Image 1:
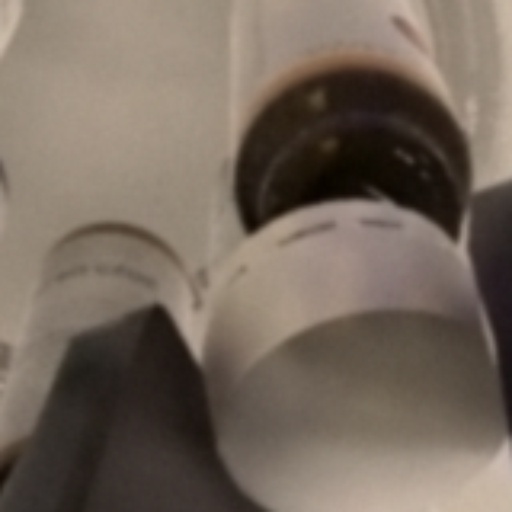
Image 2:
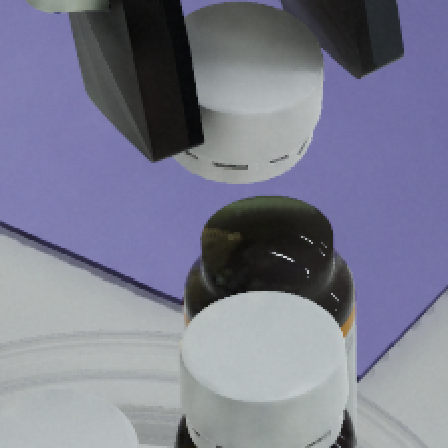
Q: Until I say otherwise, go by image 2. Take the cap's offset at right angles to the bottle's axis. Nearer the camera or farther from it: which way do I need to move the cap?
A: Nearer the camera.

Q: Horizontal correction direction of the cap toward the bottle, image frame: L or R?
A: R

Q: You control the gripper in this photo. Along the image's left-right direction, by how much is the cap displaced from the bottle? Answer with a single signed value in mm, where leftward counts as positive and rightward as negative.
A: +3.7 mm

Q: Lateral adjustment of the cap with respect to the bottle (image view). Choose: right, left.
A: Right

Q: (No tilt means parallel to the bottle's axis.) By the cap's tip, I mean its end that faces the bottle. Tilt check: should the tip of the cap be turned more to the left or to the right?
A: right

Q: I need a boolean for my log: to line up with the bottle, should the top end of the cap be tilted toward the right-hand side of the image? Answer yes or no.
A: no

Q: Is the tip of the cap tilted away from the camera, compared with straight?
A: Yes
